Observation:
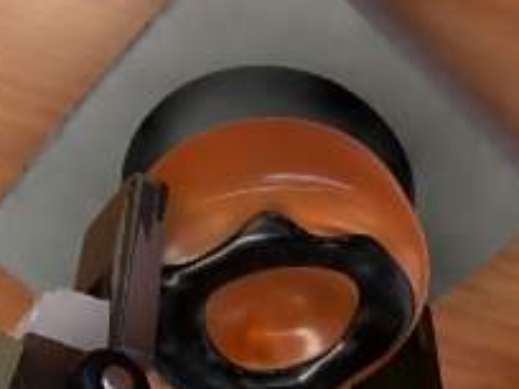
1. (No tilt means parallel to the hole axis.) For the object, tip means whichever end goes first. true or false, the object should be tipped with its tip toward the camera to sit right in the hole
false

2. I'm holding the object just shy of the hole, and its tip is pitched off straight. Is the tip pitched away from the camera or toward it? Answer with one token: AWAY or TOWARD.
TOWARD

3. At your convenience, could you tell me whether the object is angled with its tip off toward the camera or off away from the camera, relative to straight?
Toward

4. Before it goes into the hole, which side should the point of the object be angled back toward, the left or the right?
It should be angled back toward the right.

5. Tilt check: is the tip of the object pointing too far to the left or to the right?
left

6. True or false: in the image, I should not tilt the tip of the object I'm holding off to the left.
True
